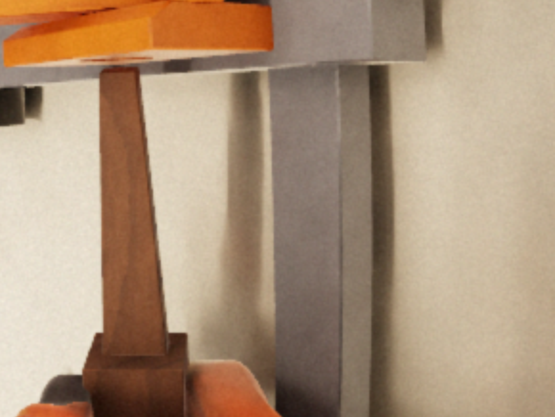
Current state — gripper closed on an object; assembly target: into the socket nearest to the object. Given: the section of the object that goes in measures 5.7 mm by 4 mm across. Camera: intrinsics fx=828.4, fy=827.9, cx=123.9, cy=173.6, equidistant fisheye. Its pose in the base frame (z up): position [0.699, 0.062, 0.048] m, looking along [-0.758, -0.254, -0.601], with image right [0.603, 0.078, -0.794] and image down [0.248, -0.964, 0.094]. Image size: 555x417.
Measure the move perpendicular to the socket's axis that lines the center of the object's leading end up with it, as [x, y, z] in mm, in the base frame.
[-2.3, -0.5, -1.3]
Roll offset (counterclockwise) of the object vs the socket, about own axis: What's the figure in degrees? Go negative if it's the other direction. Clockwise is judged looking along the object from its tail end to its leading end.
7
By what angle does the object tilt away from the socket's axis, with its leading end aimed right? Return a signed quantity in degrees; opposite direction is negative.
0
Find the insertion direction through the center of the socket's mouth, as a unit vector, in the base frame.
[-0.22, 0.98, 0.02]
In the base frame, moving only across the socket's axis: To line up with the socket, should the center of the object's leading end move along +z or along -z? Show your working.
Move right ≈ -0.3 mm, along [0.59, 0.14, -0.80]
Move to the far side ≈ 2.7 mm, along [-0.78, -0.16, -0.60]
z: -0.3 × -0.8 + 2.7 × -0.6 = -1.4 mm
Final answer: -z
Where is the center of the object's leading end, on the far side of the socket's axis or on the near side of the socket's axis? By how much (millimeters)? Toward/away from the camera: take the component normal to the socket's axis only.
Can't tell exactly from this view: probably between 8.0 mm to the near side and 16.0 mm to the far side. I'd look again from closer, or from another side.
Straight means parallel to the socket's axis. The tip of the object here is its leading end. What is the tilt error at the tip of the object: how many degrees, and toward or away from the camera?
9° toward the camera
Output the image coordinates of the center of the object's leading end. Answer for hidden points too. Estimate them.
(119, 69)
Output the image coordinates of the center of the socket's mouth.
(115, 58)
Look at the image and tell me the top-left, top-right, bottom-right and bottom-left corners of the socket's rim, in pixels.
(81, 60), (149, 55), (148, 57), (83, 61)
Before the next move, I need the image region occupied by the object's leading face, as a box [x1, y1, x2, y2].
[97, 66, 139, 72]
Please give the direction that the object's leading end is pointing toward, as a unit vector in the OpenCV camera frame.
[-0.06, -0.97, -0.25]
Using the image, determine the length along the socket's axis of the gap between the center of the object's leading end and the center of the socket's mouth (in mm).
1.5 mm
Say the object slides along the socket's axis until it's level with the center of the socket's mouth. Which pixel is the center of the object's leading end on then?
(118, 57)
